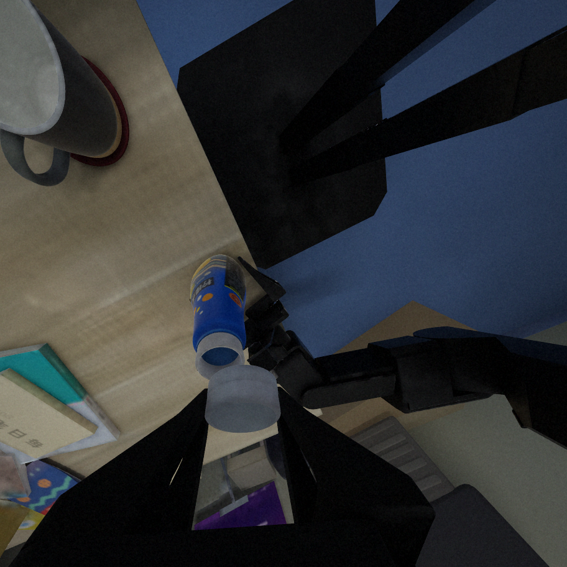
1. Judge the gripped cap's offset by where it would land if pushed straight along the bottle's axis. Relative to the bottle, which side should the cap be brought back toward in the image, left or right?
Left
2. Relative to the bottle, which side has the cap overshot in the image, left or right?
Right
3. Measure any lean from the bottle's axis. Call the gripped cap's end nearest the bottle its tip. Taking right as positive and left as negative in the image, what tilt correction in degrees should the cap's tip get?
-6°
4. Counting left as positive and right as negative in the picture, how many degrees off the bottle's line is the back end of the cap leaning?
6°
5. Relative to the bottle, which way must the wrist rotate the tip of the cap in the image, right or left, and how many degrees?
Left, 6 degrees
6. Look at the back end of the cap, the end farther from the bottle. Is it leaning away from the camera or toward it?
Away
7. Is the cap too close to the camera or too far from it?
Too close
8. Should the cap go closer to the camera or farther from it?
Farther
